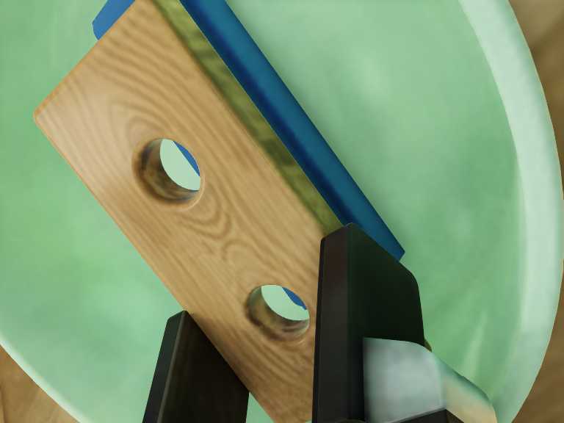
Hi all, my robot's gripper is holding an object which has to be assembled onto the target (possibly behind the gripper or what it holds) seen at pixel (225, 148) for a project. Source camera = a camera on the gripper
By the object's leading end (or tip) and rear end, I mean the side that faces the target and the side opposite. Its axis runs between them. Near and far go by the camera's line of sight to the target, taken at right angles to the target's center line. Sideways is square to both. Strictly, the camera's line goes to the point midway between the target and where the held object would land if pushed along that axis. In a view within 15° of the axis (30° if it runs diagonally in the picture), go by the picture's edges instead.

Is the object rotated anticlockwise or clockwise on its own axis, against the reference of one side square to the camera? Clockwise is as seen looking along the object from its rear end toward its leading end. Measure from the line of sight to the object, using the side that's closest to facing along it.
clockwise
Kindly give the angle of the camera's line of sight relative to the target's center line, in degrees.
41 degrees
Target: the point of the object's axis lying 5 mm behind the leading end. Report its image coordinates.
(230, 234)
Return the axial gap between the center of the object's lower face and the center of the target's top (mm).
19 mm
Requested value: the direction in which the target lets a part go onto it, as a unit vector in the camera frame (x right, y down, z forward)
[0.48, -0.43, 0.77]
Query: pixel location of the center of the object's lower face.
(240, 224)
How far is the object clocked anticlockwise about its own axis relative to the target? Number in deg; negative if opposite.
-2
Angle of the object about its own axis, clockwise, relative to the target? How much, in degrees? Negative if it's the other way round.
2
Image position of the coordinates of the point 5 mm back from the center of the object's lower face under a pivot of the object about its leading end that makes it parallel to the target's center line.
(227, 234)
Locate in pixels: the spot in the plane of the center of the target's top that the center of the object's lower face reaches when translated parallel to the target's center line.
(282, 188)
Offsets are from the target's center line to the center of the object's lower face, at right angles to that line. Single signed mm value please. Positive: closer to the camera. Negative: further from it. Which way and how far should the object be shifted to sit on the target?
-7
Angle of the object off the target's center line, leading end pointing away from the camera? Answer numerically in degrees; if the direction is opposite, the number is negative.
8
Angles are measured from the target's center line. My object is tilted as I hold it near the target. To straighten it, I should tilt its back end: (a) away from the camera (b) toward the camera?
a
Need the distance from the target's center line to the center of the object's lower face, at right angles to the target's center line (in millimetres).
18 mm
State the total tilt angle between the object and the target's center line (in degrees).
9 degrees
